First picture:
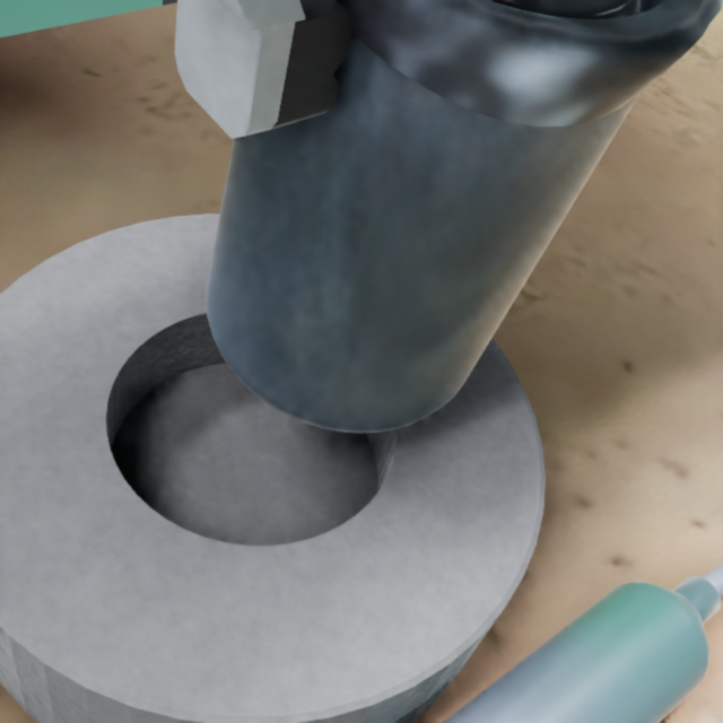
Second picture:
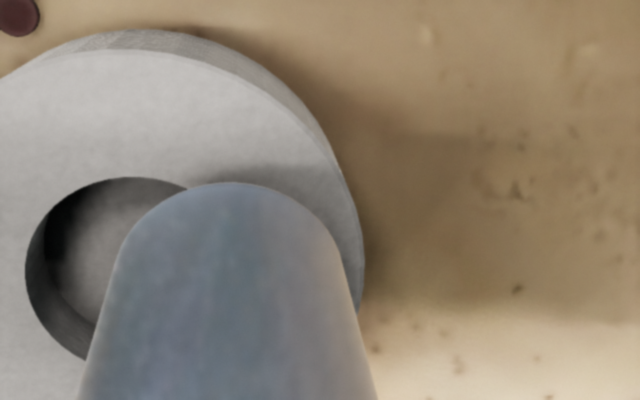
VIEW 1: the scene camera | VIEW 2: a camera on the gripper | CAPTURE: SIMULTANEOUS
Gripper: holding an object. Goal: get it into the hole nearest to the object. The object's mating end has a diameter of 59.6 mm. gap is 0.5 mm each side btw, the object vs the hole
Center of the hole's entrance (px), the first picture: (255, 415)
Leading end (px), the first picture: (340, 322)
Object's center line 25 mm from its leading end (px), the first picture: (370, 244)
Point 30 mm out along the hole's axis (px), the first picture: (272, 320)
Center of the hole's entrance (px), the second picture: (138, 280)
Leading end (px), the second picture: (230, 279)
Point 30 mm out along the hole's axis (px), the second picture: (122, 337)
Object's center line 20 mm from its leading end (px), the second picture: (230, 323)
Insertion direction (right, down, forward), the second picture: [-0.10, -0.35, 0.93]
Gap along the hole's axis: 10.2 mm
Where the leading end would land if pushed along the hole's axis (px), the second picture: (231, 263)
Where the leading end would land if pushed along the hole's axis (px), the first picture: (333, 351)
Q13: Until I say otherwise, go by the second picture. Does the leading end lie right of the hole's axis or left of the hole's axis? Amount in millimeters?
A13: 24.2 mm right
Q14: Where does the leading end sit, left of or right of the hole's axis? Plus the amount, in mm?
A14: 24.2 mm right
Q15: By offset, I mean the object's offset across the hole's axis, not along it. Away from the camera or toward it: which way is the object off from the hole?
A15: toward
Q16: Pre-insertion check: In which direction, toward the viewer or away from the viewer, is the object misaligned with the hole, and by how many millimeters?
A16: Toward the viewer, 9.3 mm
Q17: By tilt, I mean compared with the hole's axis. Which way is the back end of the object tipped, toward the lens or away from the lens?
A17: Away from the lens
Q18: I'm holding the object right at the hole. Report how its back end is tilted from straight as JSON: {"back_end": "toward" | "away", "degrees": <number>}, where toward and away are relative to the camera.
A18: {"back_end": "away", "degrees": 5}
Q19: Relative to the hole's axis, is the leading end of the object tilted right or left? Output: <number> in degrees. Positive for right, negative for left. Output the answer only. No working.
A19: -1
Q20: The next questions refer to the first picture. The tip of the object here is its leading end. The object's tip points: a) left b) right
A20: a
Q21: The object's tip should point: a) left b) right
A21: b
